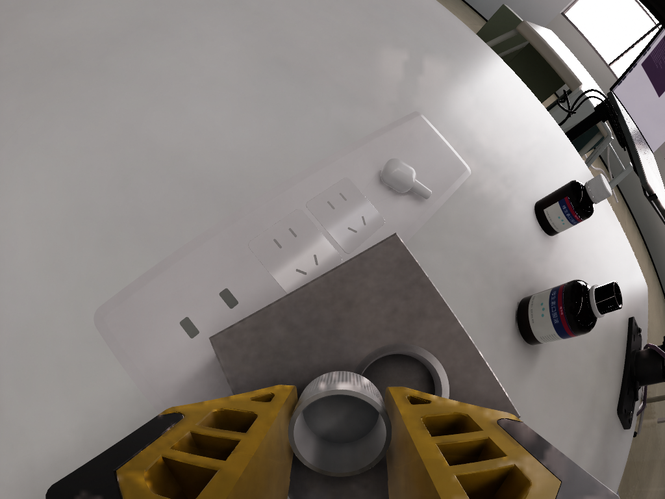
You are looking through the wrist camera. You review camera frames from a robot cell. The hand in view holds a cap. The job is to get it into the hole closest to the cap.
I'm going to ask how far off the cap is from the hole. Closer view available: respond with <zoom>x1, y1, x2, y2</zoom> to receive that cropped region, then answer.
<zoom>220, 189, 530, 499</zoom>
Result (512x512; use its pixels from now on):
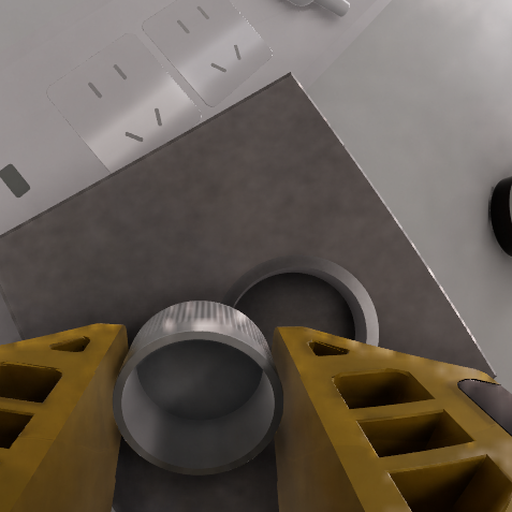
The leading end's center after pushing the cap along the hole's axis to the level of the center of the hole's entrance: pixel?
(202, 361)
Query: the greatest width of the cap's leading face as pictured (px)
139 px
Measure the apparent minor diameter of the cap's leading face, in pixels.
123 px
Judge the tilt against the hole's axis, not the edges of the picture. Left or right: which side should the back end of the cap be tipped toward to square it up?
Left
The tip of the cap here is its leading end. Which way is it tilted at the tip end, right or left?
left
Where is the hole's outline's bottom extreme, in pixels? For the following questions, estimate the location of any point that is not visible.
(298, 405)
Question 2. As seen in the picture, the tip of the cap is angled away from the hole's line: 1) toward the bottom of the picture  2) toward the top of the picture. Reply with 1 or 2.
2
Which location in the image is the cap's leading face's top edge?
(199, 298)
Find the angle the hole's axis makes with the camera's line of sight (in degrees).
6°
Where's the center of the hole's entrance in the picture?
(296, 336)
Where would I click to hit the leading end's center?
(199, 363)
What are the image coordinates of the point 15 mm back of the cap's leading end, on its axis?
(198, 396)
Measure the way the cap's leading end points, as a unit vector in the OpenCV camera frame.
[0.04, 0.12, 0.99]
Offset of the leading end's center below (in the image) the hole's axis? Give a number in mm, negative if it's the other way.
4.7
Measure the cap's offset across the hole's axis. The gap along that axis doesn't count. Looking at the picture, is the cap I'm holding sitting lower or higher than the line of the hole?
lower
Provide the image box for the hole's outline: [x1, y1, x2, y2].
[225, 267, 366, 405]
